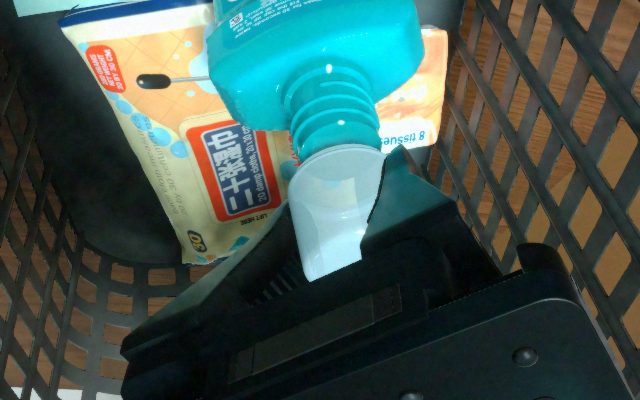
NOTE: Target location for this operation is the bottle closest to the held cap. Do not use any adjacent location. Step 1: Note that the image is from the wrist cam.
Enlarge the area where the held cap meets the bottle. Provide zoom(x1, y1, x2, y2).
zoom(230, 80, 440, 290)
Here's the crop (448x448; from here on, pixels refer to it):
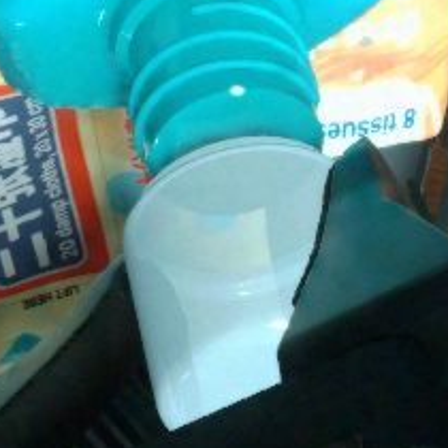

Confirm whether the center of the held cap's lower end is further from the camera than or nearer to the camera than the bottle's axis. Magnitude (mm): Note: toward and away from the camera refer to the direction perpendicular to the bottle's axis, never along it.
0.2 mm further

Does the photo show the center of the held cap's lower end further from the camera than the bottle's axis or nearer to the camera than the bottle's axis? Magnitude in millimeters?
0.2 mm further

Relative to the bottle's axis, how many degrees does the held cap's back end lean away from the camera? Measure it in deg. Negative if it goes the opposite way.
3

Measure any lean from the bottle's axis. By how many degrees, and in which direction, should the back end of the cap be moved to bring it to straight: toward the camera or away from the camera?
3°, toward the camera

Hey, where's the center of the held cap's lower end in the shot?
(238, 207)

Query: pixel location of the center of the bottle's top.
(237, 159)

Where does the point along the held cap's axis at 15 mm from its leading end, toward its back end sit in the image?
(259, 292)

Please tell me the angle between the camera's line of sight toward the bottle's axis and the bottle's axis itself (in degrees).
47

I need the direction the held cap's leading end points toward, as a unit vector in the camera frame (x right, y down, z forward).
[-0.17, -0.79, 0.60]

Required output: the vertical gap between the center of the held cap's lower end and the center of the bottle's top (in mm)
9.0

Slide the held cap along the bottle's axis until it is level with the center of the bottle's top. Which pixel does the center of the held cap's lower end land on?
(227, 162)
